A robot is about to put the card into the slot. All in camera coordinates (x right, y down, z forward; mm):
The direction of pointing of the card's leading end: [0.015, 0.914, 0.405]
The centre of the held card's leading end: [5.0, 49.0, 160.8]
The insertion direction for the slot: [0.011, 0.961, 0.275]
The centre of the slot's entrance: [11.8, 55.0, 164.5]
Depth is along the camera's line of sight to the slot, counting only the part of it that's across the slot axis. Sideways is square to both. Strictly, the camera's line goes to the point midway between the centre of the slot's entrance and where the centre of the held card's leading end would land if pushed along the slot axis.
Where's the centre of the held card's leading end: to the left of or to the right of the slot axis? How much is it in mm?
6.6 mm left
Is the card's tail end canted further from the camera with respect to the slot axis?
no
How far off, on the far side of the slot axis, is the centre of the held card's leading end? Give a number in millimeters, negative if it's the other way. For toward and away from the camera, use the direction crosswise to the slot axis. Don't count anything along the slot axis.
-2.2
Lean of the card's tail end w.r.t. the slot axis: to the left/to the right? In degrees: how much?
0°
